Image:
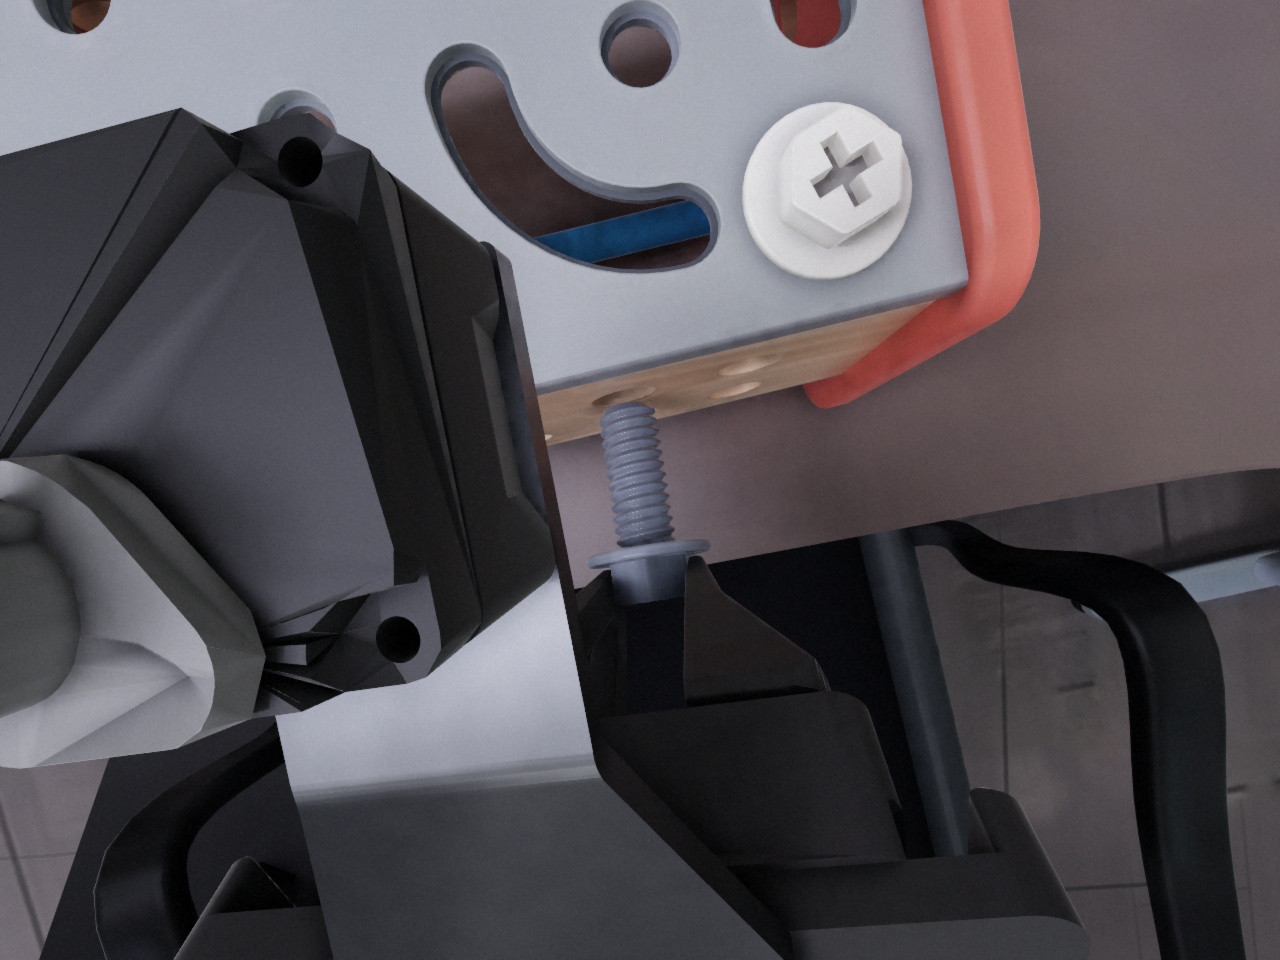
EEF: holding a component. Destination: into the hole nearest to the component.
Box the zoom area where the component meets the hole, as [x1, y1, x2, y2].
[510, 300, 780, 570]
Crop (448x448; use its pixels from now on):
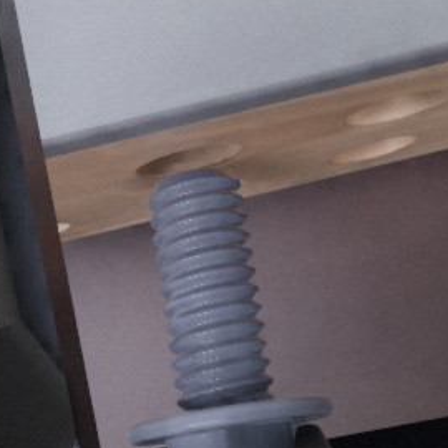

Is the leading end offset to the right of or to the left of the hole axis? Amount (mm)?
right, 0.4 mm

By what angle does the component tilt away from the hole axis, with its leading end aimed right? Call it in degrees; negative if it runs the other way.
5

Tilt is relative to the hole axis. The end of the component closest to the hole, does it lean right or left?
It leans right.

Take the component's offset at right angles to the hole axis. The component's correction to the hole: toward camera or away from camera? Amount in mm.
Toward camera, 3.9 mm.

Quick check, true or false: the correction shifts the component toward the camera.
True

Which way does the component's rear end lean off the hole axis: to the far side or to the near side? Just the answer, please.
near side

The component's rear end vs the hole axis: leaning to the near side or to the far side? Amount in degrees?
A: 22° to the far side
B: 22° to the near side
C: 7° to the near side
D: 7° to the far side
C
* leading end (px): (195, 180)
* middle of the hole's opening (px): (188, 160)
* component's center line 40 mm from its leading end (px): (232, 420)
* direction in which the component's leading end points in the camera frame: [-0.15, -0.97, 0.17]
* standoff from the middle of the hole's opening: 2.8 mm
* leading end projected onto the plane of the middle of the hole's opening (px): (191, 164)
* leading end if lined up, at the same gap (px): (192, 177)
